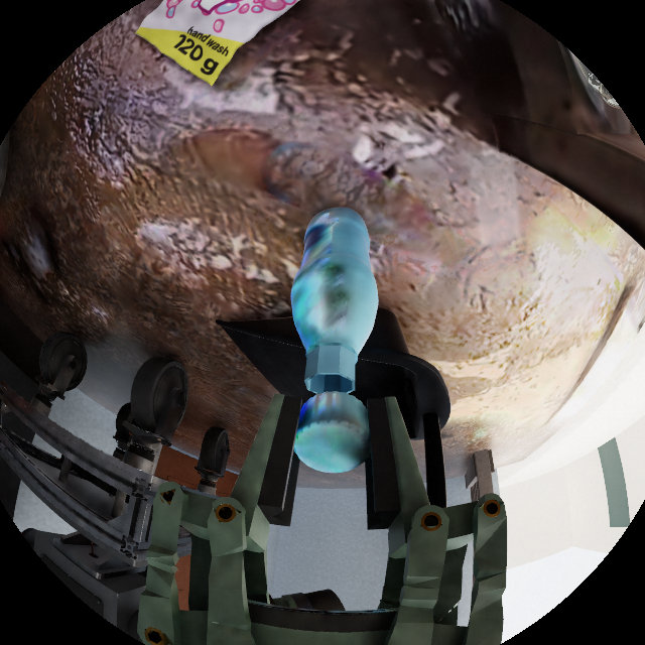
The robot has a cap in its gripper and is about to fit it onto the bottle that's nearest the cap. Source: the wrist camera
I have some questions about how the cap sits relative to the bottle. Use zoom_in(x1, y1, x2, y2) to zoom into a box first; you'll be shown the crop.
zoom_in(260, 340, 420, 500)
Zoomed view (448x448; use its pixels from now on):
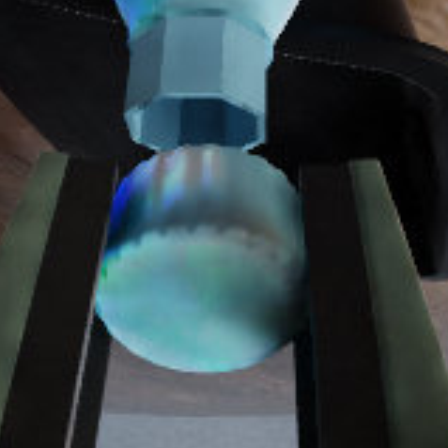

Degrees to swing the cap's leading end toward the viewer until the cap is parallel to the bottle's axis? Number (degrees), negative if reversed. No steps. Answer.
30.6

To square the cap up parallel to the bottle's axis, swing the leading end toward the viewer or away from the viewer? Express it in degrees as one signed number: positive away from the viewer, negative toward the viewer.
-30.6

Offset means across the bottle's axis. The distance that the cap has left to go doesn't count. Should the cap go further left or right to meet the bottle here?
left

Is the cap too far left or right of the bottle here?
right

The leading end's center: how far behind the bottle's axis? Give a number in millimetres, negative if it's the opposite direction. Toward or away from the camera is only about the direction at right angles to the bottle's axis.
-3.4

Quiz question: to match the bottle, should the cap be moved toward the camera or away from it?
Away from it

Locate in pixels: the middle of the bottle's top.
(195, 128)

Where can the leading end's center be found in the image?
(206, 224)

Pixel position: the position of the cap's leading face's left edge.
(108, 216)

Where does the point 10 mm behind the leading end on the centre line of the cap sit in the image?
(204, 264)

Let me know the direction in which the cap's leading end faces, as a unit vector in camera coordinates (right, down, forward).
[0.07, -0.28, 0.96]

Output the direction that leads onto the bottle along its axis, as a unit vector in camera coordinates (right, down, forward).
[0.07, -0.73, 0.68]

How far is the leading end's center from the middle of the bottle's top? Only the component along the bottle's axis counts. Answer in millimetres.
19.5 mm

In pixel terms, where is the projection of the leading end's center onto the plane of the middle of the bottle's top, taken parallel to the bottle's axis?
(212, 120)
